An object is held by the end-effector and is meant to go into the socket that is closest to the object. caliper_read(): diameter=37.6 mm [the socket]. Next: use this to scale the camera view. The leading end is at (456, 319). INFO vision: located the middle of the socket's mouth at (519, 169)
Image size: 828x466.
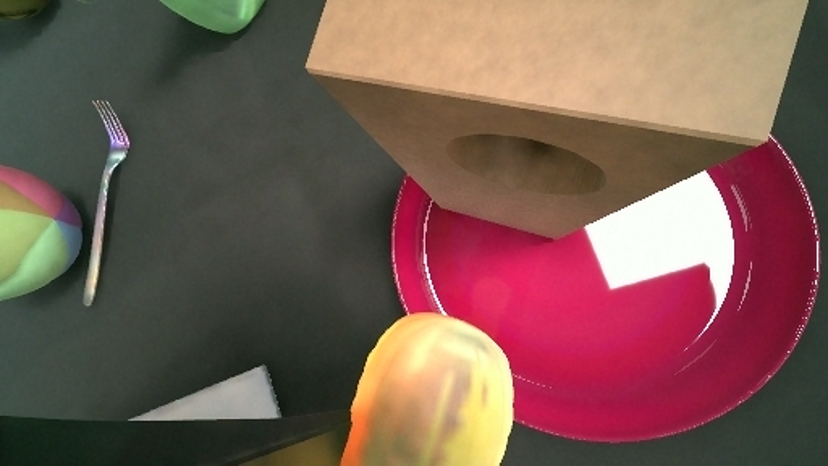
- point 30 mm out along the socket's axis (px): (482, 287)
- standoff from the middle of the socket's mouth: 38.5 mm
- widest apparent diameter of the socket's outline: 166 px
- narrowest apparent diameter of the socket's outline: 51 px
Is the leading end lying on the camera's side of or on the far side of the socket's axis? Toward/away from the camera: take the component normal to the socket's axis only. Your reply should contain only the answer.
camera's side
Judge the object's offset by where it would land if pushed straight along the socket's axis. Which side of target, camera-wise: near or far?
Near.
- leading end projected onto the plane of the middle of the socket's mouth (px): (506, 160)
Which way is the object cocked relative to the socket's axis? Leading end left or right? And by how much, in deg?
0°
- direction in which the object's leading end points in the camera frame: [0.30, -0.95, 0.02]
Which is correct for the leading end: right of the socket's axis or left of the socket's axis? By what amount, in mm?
3.4 mm left
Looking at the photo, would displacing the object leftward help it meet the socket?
No
